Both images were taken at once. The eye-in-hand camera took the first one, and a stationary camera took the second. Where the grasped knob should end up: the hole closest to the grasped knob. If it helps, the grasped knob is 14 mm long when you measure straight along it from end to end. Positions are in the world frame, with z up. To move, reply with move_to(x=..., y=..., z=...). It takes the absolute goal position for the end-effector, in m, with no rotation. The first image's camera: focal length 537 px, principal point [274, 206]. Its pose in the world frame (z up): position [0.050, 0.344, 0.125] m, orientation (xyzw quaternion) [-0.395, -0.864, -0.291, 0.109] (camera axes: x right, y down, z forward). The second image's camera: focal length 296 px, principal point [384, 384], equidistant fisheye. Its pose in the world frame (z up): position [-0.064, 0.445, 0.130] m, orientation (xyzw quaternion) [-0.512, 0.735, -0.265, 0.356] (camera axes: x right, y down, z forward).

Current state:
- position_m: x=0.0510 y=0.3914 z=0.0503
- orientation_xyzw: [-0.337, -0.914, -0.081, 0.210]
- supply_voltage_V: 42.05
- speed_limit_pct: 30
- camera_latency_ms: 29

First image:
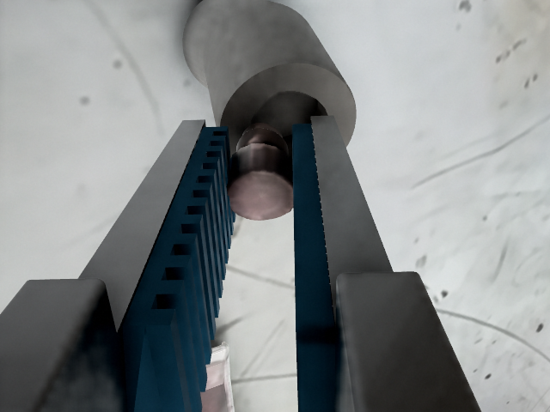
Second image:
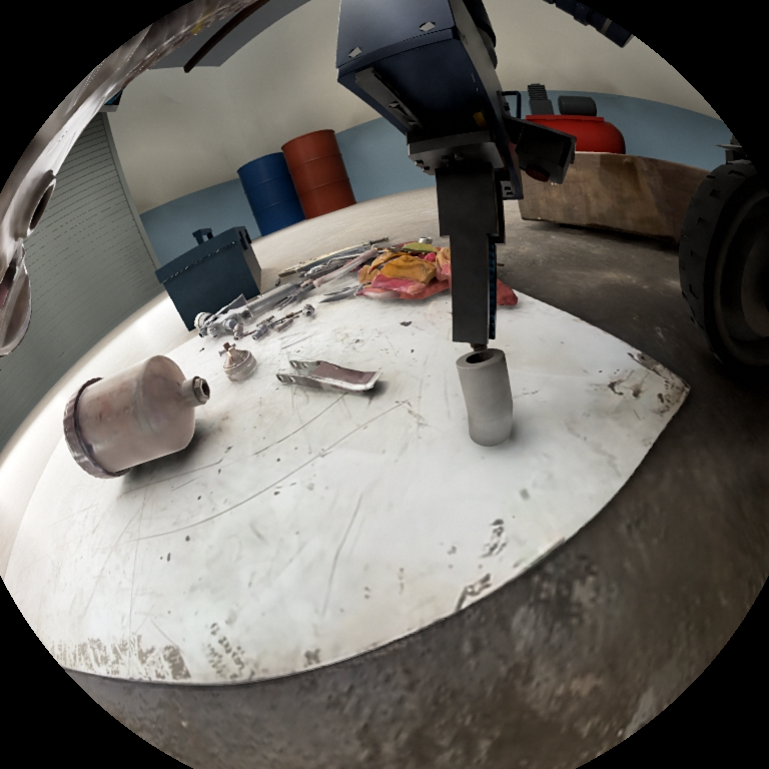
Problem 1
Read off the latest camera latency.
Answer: 29 ms

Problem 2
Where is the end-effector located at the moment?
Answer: x=0.0510 y=0.3914 z=0.0503

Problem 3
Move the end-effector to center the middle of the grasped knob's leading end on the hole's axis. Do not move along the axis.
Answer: move_to(x=0.0471, y=0.3944, z=0.0516)

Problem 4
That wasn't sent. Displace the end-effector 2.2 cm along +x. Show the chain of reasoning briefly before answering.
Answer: Now at x=0.0510 y=0.3914 z=0.0503
Move by x=0.0220 y=0.0000 z=0.0000
x: 0.0510 + 0.0220 = 0.0730
y: 0.3914 + 0.0000 = 0.3914
z: 0.0503 + 0.0000 = 0.0503
Answer: move_to(x=0.0730, y=0.3914, z=0.0503)
